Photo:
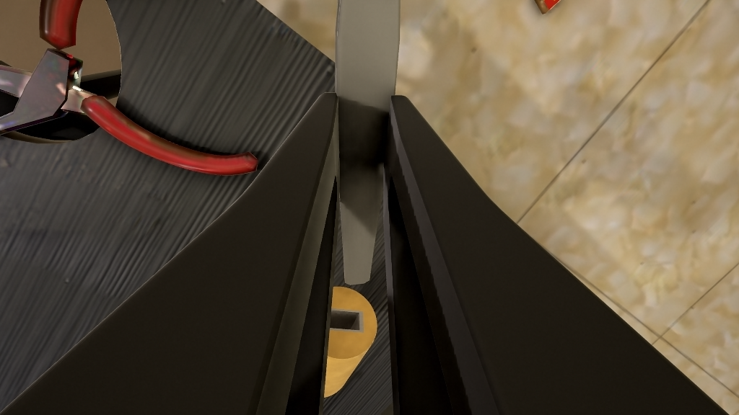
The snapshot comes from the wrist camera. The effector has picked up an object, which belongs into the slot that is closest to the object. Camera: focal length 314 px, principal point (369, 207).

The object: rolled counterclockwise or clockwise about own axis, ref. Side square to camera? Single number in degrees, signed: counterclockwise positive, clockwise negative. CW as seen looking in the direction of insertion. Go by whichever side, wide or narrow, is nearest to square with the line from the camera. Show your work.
Across its leading end, its midline runs from (344, 283) to (368, 280)
Square to the camera, that would run from (344, 281) to (369, 282)
So it's rolled about 10° counterclockwise
Answer: 10
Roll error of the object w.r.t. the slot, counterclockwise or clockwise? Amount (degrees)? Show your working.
Across its leading end, its midline runs from (344, 283) to (368, 280)
Matched to the slot, that would run from (344, 281) to (369, 281)
So it's rolled about 7° counterclockwise
Answer: Counterclockwise, 7°
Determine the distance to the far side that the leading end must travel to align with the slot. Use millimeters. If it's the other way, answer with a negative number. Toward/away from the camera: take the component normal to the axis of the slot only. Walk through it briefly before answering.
Leading end at (356, 281), slot at (340, 319)
Gap along the axis ≈ 23.3 mm
Pushed straight in, it lands at (341, 315)
Its miss has a component of 4.2 px to the far side
Scale that way ≈ 2.52 px/mm
Offset = 4.2 / 2.52 = 1.7 mm
Answer: -1.7
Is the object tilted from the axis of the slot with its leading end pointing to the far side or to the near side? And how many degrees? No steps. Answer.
Far side, 5°
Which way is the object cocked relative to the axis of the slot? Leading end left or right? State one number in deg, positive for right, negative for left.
12
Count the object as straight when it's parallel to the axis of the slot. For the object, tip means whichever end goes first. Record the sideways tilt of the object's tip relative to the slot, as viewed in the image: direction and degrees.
Right, 12°
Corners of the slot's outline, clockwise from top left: (322, 309), (359, 312), (359, 330), (321, 327)
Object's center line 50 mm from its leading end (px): (361, 151)
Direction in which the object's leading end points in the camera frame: [-0.05, 0.72, 0.69]
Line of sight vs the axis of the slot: 28°
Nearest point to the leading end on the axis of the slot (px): (356, 286)
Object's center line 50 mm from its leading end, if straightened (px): (413, 157)
